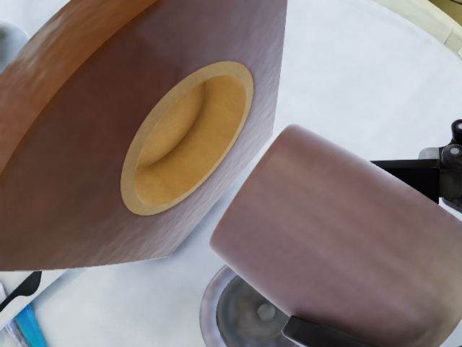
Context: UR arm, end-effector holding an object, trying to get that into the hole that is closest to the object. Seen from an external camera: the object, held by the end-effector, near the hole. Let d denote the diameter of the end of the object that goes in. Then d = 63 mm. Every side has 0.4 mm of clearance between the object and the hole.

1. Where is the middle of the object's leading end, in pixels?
(250, 184)

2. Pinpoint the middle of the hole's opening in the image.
(197, 146)

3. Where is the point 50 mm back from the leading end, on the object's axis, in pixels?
(353, 255)

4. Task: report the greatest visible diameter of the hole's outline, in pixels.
156 px

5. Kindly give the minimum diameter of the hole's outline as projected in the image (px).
71 px

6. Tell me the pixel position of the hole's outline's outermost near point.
(160, 117)

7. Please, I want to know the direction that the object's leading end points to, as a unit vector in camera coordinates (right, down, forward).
[-0.81, -0.56, 0.17]

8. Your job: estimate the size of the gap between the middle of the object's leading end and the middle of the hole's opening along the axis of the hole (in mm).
27.0 mm

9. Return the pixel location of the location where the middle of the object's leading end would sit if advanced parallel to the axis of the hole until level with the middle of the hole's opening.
(199, 144)

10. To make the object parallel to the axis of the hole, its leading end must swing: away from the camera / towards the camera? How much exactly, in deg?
Away, 5°

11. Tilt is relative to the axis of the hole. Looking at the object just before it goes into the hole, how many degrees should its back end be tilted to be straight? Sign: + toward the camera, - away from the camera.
+5°

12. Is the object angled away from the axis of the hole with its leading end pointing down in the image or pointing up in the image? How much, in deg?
Down, 4°

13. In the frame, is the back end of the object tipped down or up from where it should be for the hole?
up

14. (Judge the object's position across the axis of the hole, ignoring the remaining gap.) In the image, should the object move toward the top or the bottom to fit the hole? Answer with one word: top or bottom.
bottom

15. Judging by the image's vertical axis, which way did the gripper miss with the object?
Up

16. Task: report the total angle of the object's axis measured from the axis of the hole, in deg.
6°
